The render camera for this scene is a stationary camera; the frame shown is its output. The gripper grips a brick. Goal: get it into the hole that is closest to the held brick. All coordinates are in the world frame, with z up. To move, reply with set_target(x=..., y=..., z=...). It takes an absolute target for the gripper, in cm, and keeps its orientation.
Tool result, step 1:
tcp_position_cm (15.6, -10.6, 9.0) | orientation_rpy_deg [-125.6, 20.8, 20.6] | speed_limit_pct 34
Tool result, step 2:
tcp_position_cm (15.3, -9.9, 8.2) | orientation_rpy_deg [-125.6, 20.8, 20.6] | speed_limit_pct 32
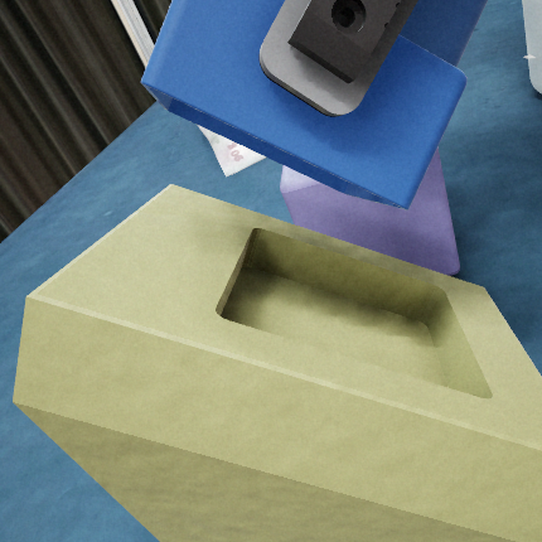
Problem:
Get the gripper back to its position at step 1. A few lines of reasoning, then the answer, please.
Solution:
Now at (15.3, -9.9, 8.2)
Move by (0.3, -0.7, 0.8)
x: 15.3 + 0.3 = 15.6
y: -9.9 - 0.7 = -10.6
z: 8.2 + 0.8 = 9.0
Answer: set_target(x=15.6, y=-10.6, z=9.0)

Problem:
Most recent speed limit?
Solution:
32%
